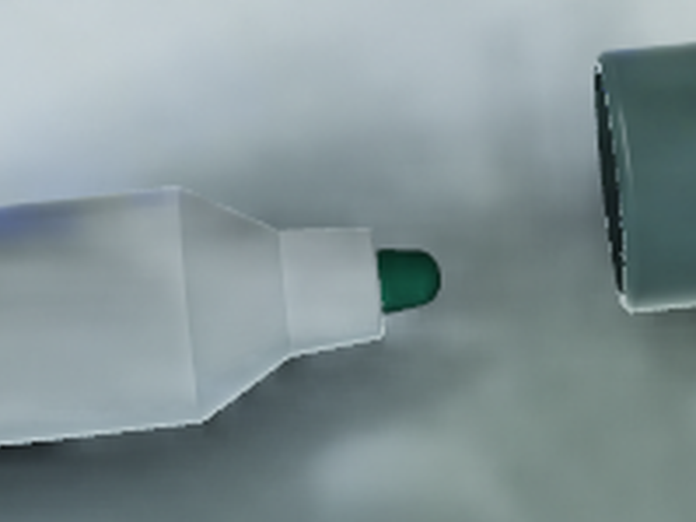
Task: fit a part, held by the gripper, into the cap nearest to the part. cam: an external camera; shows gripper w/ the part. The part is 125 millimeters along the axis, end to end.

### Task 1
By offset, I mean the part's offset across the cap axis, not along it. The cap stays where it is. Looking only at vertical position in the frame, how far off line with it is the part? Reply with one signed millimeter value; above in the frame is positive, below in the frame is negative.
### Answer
-5 mm
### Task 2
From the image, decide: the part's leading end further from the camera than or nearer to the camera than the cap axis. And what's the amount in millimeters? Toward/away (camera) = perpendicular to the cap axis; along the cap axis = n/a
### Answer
Hard to tell from this view: somewhere between 12 mm nearer and 2 mm further. A closer look or another angle would help.
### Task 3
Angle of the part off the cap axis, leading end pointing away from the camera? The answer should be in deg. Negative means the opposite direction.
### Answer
3
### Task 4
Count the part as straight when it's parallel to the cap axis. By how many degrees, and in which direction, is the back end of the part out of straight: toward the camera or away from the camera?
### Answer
3°, toward the camera
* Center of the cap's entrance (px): (609, 181)
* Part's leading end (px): (440, 275)
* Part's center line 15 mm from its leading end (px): (207, 301)
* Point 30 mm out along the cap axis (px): (153, 228)
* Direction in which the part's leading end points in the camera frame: [0.99, -0.10, 0.06]
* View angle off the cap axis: 86 degrees
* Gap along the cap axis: 12 mm
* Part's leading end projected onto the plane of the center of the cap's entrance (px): (620, 256)
